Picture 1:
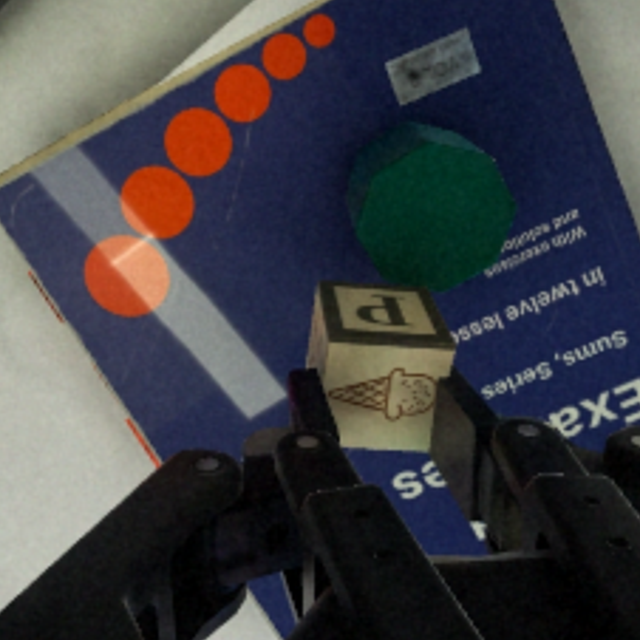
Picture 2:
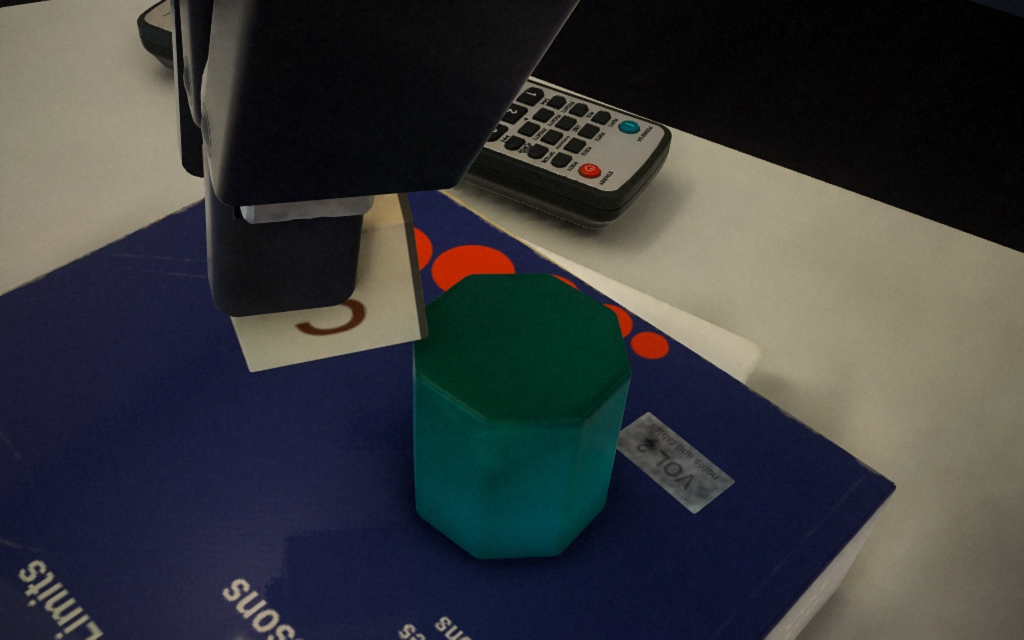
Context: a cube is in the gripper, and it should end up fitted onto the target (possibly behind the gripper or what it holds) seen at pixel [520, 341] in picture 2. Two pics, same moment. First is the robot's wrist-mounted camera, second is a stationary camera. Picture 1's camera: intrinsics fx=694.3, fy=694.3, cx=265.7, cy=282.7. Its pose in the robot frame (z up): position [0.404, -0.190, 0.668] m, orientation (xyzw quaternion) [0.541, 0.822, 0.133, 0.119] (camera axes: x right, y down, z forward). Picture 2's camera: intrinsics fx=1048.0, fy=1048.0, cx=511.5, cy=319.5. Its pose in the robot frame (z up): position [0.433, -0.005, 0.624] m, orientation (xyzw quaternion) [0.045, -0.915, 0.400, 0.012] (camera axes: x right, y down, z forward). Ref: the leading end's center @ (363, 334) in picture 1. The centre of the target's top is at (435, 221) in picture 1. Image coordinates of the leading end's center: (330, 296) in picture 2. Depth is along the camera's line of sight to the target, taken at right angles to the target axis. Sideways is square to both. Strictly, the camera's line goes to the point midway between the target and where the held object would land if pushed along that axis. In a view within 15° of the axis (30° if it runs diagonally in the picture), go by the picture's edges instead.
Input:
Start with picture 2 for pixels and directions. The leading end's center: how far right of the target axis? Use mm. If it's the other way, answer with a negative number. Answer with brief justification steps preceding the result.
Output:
Leading end at (330, 296), target at (520, 341)
Gap along the axis ≈ 3.0 mm
Pushed straight on, it lands at (331, 308)
Its miss has a component of 188.9 px left
Scale that way ≈ 5.55 px/mm
Offset = 188.9 / 5.55 = 34.0 mm
Answer: -34.0
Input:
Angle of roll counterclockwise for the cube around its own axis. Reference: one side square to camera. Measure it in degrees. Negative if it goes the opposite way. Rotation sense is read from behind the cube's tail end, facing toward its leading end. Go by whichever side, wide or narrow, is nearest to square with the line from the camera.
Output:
-3
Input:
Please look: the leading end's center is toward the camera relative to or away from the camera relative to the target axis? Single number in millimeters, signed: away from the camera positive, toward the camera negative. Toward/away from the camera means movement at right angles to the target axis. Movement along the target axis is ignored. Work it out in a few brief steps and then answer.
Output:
Picture 2: leading end at (330, 296), target at (520, 341)
Picture 1: leading end at (363, 334), target at (435, 221)
Let g be the gap along the axis, d the offset away from picture 2's camera, and s the offset to the right in picture 2
s ≈ -34.0 mm
In picture 2 it looks 5.1 mm out along the axis: 0.72 g + 0.69 d + 0.09 s = 5.1
In picture 1 it looks 14.9 mm out along the axis: 0.32 g - 0.74 d - 0.59 s = 14.9
Solving: g = 3.3 mm, d = 8.4 mm
Answer: 8.4
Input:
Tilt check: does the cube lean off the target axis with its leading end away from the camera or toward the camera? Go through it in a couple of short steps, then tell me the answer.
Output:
Leading end at (330, 296)
10 mm back along its center line: (321, 257)
If it were straight, that would be at (327, 253)
The difference has a component of 3.8 px toward the camera
At about 3.7 px/mm, that's 3.8 / 3.7 = 1.0 mm
Its tail end leans asin(1.0 / 10) = 6° that way, so its leading end points away from the camera
Answer: away
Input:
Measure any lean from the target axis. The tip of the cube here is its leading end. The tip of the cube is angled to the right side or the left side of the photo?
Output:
It is angled to the right side.
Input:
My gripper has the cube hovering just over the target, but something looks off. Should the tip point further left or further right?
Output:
Further left.
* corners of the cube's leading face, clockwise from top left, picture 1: (317, 278), (428, 286), (406, 384), (303, 378)
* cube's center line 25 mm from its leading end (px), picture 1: (379, 388)
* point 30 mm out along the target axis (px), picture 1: (460, 258)
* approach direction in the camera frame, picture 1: [0.05, -0.35, 0.94]
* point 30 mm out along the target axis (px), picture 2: (532, 206)
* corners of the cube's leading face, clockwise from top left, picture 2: (239, 256), (402, 226), (429, 339), (249, 374)
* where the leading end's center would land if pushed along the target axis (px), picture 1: (363, 329)
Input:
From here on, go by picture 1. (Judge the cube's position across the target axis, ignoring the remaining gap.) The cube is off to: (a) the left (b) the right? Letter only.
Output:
a
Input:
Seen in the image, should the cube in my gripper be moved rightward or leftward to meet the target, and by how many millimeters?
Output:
Rightward, 27.5 mm
